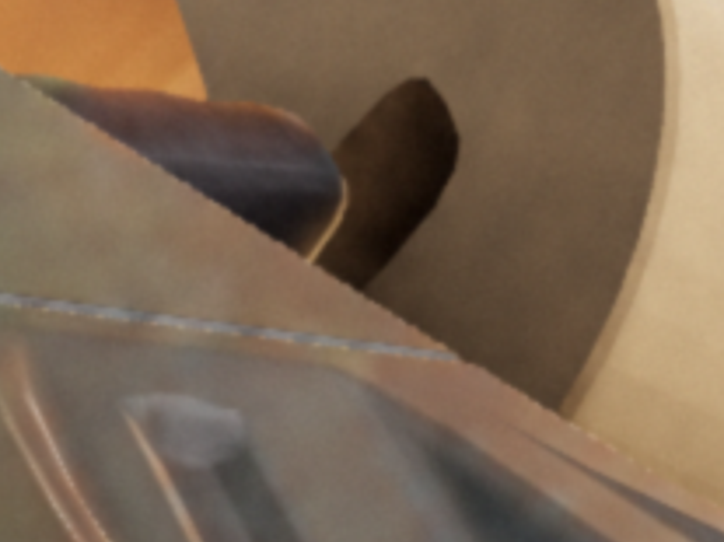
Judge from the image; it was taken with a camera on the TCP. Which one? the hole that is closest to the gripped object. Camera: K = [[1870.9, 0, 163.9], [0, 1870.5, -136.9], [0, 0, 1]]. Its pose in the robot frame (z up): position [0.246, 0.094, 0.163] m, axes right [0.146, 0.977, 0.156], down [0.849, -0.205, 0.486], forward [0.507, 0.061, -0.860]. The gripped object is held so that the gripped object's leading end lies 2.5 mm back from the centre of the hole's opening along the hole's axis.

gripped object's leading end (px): (298, 223)
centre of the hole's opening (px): (361, 201)
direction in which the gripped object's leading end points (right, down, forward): [0.68, 0.18, 0.71]
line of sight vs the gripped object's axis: 39.3°
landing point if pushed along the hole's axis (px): (329, 238)

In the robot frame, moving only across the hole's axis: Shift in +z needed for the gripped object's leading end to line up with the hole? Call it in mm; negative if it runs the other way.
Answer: -0.1

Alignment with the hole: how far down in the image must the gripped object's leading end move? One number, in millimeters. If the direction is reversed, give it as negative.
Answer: -2.9

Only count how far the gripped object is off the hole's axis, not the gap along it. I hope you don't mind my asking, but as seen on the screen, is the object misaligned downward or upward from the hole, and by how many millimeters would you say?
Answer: Downward, 2.9 mm

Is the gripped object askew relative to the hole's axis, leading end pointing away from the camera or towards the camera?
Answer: away

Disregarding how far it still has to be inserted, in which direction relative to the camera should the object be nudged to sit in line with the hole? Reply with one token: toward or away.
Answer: toward

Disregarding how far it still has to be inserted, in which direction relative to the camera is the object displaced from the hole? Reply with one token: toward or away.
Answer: away

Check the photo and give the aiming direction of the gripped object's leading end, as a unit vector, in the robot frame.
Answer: [0.61, 0.67, -0.41]

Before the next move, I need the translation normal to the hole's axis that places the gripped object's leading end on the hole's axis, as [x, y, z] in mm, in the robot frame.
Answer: [-2.3, 2.3, -0.1]

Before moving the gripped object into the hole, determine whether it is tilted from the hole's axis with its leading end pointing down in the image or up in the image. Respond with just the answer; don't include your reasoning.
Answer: up

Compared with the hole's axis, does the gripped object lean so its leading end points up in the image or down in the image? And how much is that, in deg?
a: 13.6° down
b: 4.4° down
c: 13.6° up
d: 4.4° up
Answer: c

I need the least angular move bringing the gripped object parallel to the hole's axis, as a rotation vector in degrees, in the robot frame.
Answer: [17, -17, -3]
